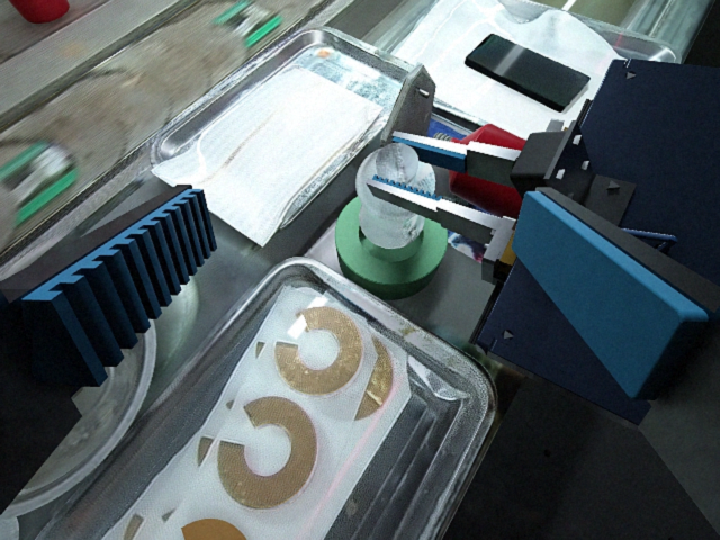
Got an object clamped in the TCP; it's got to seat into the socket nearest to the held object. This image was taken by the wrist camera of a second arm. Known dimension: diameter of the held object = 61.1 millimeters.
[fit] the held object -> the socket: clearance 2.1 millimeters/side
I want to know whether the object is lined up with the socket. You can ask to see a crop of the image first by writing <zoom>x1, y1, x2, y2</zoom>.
<zoom>260, 30, 520, 290</zoom>
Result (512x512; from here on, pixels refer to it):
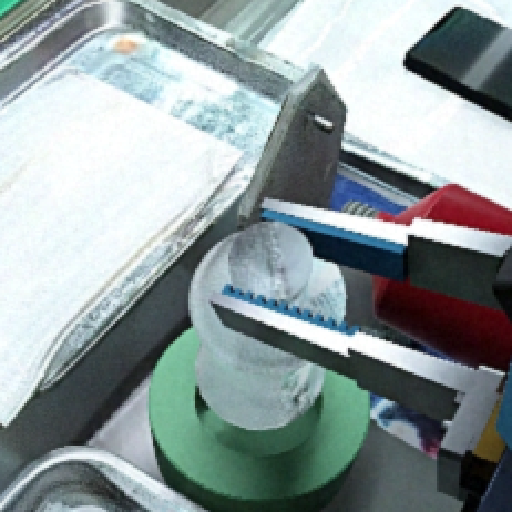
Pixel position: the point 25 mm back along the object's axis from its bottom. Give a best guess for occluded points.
(261, 349)
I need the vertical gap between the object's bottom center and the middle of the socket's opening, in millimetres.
27.2
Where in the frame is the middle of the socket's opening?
(258, 398)
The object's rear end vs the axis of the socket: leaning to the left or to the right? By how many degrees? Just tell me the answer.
0 degrees
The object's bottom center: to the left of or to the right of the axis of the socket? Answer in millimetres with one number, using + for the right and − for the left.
-1.3
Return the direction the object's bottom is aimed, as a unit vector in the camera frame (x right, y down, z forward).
[0.06, 0.15, 0.99]
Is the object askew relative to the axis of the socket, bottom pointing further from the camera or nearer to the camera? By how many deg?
16 degrees further
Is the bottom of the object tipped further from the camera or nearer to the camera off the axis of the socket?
Further
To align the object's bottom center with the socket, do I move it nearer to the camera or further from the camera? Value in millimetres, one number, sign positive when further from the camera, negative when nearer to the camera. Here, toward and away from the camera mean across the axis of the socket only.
-0.8
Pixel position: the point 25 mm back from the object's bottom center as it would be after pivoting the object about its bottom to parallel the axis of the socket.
(263, 335)
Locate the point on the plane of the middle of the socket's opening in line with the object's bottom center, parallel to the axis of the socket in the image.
(256, 396)
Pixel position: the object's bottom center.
(259, 367)
